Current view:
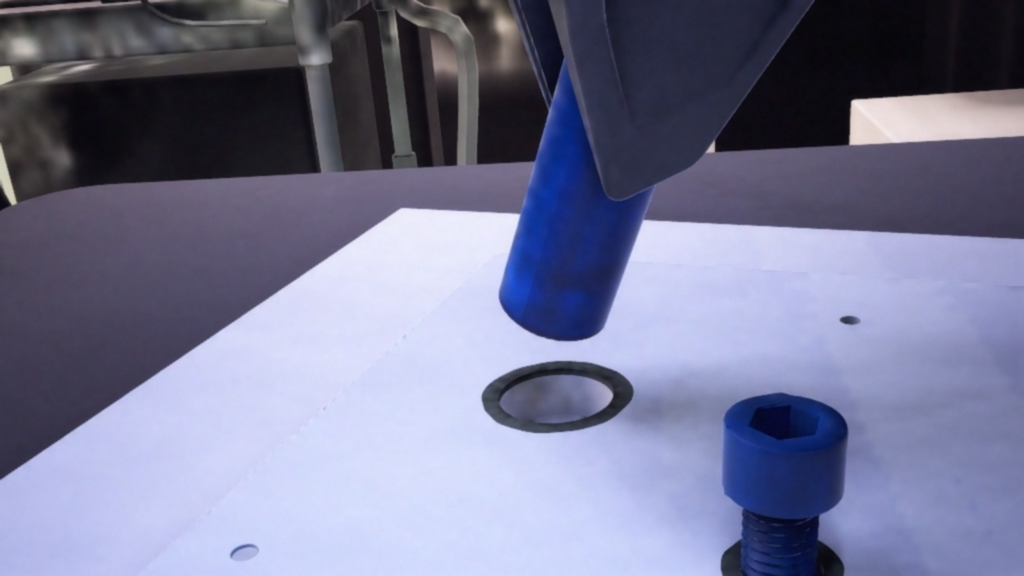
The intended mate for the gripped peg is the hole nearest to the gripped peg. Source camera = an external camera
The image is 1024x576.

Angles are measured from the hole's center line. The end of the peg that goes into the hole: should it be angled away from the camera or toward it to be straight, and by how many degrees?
Toward the camera, 15°
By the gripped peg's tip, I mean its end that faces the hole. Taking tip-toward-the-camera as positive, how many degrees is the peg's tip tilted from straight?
-15 degrees
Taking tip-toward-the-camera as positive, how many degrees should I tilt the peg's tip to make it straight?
15 degrees
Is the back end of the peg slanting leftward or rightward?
It slants rightward.
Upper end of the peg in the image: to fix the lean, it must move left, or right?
left
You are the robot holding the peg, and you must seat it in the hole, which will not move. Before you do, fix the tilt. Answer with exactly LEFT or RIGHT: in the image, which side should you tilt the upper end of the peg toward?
LEFT
